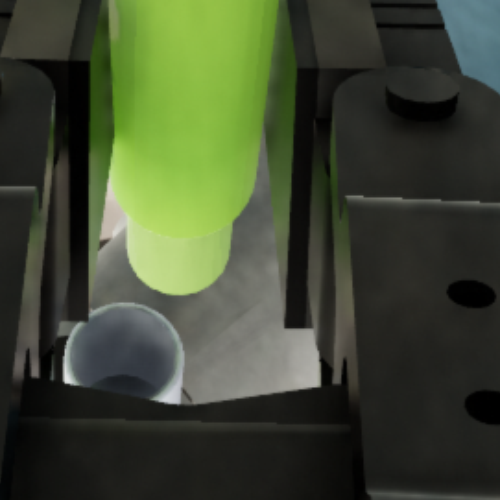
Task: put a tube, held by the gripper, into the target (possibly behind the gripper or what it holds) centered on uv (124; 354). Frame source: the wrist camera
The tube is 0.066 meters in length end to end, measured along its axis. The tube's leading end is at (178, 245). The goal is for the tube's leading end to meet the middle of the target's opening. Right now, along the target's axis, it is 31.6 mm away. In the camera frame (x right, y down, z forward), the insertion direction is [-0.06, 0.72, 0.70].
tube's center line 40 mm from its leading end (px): (189, 55)
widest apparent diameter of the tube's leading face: 102 px
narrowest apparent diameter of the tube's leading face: 96 px
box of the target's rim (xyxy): [73, 308, 175, 403]
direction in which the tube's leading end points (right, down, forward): [-0.04, 0.63, 0.78]
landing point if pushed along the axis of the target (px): (167, 384)
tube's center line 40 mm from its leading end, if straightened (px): (196, 13)

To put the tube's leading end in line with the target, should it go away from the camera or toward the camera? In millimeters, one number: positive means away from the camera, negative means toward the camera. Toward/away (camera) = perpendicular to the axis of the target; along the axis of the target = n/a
3.6

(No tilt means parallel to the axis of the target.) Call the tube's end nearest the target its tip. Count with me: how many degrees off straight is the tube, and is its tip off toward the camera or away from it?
7 degrees, away from the camera.

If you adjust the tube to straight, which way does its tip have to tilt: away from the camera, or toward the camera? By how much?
Toward the camera, 7 degrees
